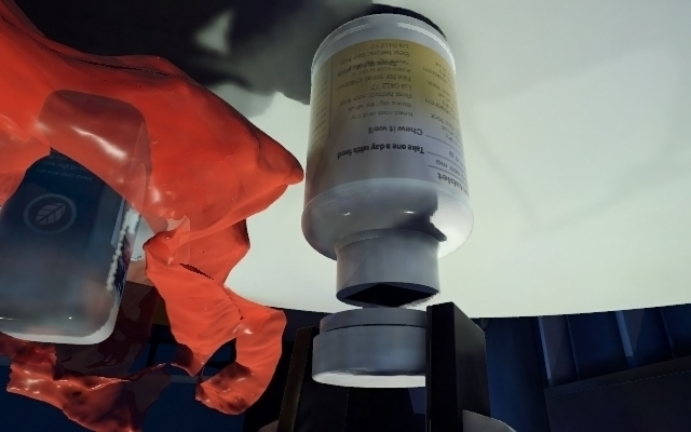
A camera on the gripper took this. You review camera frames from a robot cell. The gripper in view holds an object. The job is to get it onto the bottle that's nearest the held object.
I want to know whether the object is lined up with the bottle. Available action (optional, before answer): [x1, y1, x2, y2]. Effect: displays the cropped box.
[280, 222, 490, 432]
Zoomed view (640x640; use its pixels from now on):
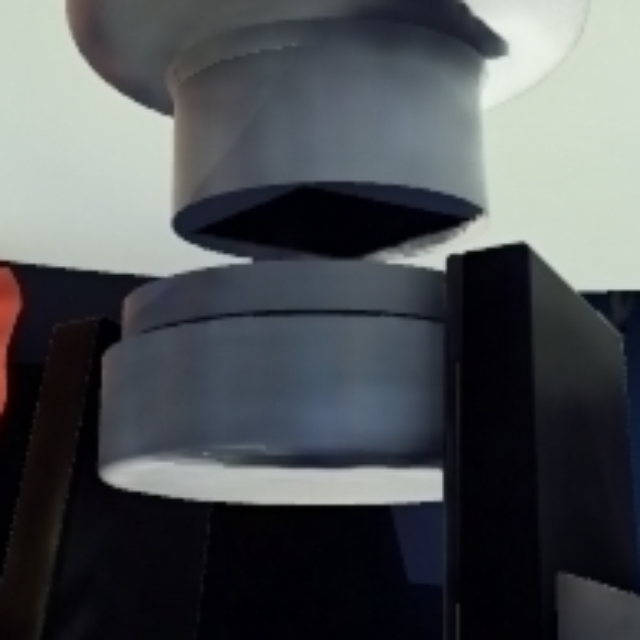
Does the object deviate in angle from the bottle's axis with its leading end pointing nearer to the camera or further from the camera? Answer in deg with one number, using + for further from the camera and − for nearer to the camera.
2
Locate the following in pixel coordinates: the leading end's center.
x=311, y=309
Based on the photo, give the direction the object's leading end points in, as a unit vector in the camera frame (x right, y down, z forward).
[0.01, -0.89, 0.46]
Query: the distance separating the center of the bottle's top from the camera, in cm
13.3 cm
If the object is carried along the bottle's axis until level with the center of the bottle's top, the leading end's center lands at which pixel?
x=309, y=222
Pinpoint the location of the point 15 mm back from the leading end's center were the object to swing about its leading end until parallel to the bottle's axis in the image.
x=314, y=476
